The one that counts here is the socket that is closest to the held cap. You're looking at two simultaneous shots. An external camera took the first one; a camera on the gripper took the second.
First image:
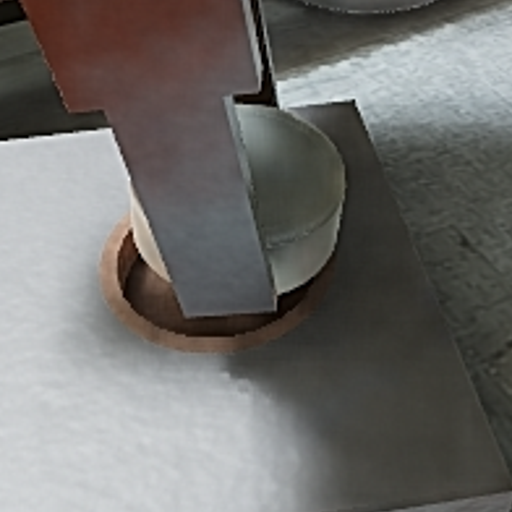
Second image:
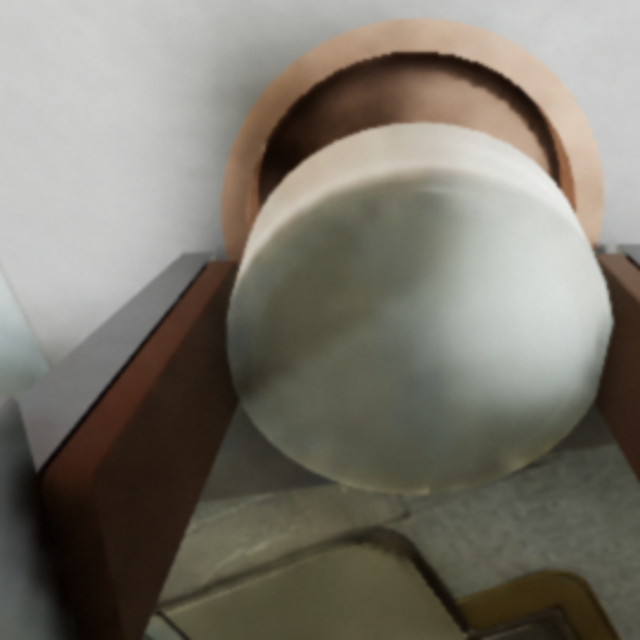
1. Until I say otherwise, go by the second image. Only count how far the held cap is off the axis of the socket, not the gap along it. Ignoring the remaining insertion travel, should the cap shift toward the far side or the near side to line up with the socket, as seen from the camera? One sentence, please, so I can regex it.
It should shift toward the near side.
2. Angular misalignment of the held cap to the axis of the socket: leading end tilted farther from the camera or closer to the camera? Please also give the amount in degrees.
closer, 6 deg
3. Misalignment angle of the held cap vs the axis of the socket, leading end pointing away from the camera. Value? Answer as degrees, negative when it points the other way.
-6
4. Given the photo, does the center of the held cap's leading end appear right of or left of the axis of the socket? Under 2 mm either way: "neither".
neither
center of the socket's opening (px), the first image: (217, 254)
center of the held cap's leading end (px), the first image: (235, 223)
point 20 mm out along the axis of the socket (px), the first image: (210, 184)
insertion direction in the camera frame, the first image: [0.04, 0.77, 0.63]
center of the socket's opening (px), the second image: (408, 229)
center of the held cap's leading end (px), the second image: (410, 288)
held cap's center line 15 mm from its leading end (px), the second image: (415, 360)
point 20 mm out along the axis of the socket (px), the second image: (413, 294)
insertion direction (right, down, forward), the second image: [0.06, -0.54, 0.84]
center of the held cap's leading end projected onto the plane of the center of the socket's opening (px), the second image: (408, 259)
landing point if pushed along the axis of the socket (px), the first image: (237, 254)
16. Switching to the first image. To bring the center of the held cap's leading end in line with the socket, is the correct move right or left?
left
